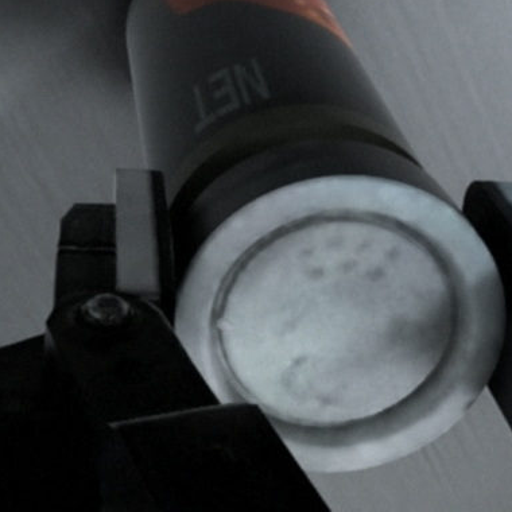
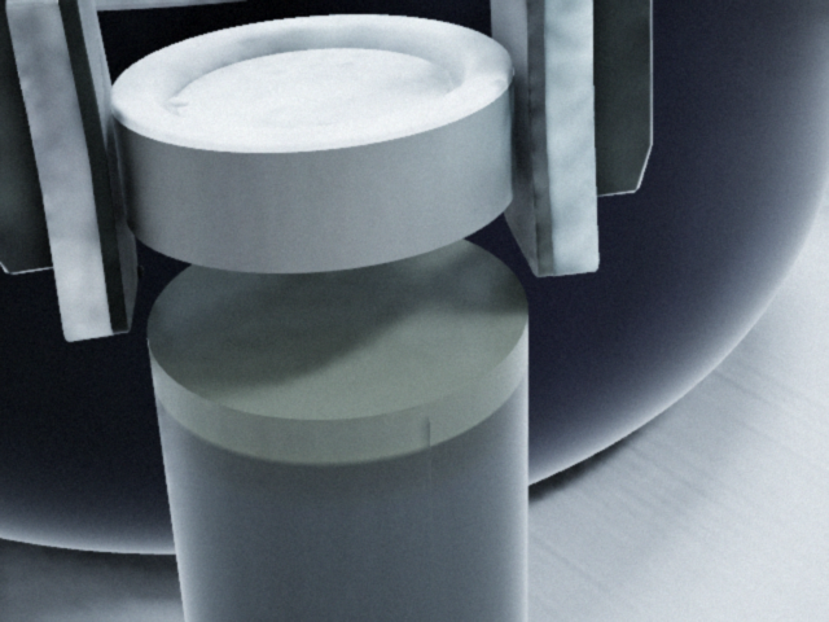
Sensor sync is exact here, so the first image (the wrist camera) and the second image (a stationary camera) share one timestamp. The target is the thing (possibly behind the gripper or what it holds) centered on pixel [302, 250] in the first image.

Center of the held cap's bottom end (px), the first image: [317, 283]
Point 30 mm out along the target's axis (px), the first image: [346, 382]
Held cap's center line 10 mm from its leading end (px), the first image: [333, 321]
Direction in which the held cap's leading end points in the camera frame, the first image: [-0.01, -0.34, 0.94]
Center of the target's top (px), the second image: [337, 310]
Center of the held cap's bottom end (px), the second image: [321, 191]
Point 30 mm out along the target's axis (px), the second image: [316, 47]
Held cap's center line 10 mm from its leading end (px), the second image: [312, 99]
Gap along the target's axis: 12.9 mm
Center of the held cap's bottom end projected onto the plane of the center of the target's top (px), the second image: [330, 298]
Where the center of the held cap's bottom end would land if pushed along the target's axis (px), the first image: [300, 233]
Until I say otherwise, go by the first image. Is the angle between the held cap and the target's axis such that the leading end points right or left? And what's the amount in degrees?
Left, 2 deg
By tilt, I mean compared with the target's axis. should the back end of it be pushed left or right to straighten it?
left
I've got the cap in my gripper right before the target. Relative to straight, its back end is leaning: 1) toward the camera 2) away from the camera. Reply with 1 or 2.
1
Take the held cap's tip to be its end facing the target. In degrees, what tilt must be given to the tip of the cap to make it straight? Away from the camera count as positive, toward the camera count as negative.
-5°
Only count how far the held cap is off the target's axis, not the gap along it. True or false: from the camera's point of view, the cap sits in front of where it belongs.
True
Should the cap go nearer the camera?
No
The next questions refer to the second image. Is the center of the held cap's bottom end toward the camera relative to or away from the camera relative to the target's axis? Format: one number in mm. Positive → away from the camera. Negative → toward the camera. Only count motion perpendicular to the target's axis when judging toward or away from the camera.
2.7
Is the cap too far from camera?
Yes
